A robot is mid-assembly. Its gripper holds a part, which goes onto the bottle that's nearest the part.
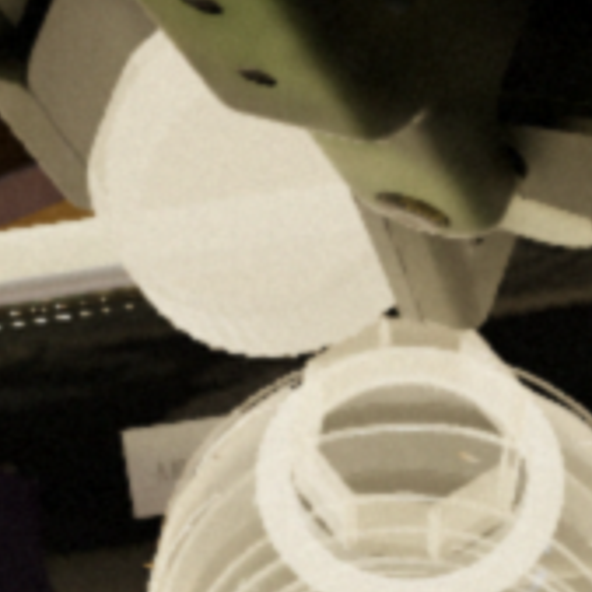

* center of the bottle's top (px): (409, 414)
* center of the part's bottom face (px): (278, 200)
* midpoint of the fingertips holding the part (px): (305, 173)
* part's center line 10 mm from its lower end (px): (257, 163)
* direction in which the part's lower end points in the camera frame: [0.26, 0.21, 0.94]
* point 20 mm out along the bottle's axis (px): (410, 303)
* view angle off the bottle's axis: 30.5°
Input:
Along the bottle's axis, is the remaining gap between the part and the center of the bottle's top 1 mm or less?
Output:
no
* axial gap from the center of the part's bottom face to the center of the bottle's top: 30.1 mm
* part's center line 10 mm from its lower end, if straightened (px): (272, 130)
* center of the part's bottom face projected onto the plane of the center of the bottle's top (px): (293, 376)
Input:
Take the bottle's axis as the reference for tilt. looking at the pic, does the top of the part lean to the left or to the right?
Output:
left
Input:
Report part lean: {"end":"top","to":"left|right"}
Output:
{"end":"top","to":"left"}
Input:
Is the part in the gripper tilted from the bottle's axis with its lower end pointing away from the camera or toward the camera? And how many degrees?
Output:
17.5° away
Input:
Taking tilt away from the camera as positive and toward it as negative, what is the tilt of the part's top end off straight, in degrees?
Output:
-17.5°
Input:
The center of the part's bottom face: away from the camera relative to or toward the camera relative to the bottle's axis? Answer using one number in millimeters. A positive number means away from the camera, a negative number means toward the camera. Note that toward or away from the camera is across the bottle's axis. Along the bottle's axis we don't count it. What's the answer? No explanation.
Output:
+5.0
